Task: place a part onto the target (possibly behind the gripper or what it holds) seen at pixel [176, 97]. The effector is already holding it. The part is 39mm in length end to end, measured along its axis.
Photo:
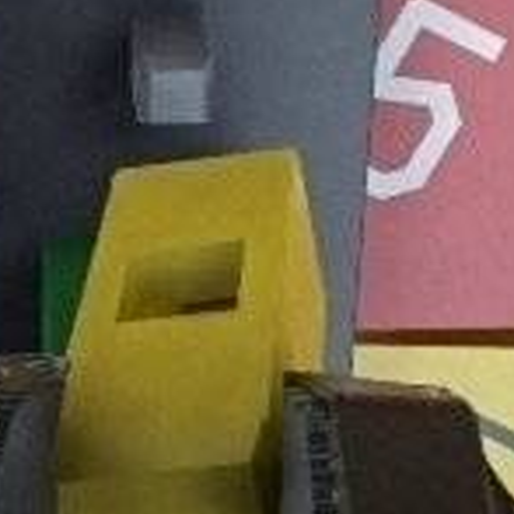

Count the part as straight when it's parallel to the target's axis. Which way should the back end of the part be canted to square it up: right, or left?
It should be canted right.
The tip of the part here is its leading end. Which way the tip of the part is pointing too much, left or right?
It points too much to the right.
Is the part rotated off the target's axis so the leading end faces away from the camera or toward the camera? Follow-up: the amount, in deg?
toward, 1°
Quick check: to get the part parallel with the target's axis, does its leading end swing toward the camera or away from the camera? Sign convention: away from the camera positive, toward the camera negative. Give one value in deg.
1
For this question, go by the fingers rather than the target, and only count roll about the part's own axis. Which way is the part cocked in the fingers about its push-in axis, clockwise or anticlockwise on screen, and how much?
anticlockwise, 13°
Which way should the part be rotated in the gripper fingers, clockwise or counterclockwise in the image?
Clockwise
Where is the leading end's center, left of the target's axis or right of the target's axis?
right
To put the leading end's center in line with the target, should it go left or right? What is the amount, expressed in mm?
left, 1.4 mm
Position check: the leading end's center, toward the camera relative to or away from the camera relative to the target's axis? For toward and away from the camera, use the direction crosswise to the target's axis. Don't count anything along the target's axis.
away
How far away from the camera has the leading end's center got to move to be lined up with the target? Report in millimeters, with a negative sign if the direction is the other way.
-1.1
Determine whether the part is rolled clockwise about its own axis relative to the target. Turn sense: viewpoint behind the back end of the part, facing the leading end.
no
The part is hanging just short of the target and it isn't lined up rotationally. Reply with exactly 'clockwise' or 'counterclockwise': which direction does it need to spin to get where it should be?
clockwise
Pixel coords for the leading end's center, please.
x=222, y=237
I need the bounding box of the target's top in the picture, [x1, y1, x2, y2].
[142, 66, 210, 127]
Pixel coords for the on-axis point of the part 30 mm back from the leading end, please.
x=185, y=467
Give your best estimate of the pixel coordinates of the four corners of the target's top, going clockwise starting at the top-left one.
x=144, y=66, x=210, y=67, x=207, y=127, x=142, y=127
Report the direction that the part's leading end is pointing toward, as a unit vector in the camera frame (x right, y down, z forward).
[0.05, -0.42, 0.91]
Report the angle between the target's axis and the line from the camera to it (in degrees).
23°
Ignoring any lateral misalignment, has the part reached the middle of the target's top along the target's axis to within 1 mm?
no
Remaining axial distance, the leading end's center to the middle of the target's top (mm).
26.5 mm
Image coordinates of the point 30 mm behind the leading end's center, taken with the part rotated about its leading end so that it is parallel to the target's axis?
x=266, y=444
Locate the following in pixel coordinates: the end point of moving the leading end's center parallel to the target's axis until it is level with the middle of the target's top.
x=193, y=105
